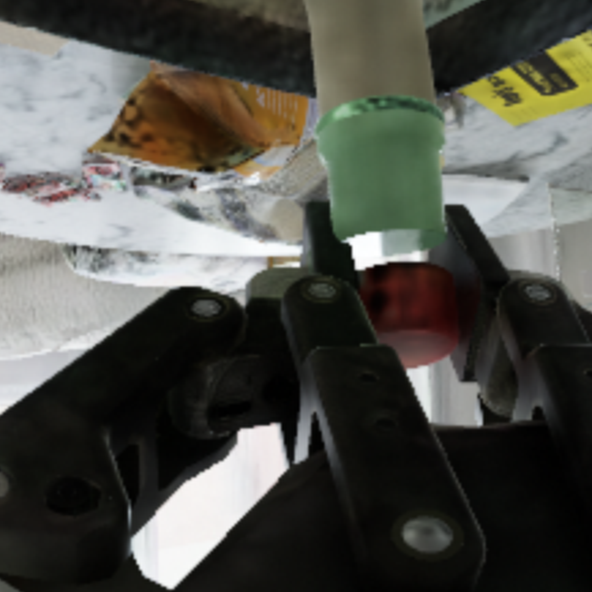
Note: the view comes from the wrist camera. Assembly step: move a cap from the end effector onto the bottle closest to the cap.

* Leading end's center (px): (393, 288)
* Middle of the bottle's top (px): (390, 244)
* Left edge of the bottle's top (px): (333, 249)
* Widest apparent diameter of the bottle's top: 114 px
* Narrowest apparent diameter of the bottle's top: 26 px
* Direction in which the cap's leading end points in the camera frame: [0.03, -0.80, 0.59]
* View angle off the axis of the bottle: 77.0°
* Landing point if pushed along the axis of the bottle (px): (390, 251)
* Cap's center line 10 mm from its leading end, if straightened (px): (397, 339)
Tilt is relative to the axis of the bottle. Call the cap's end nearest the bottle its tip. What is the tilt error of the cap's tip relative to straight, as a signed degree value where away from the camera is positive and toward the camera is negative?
+16.0°
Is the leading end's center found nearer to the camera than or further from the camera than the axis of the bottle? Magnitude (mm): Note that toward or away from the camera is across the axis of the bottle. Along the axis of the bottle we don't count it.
Hard to tell from this view: probably between 0.0 mm and 10.0 mm further. I'd look again from closer, or from another side.
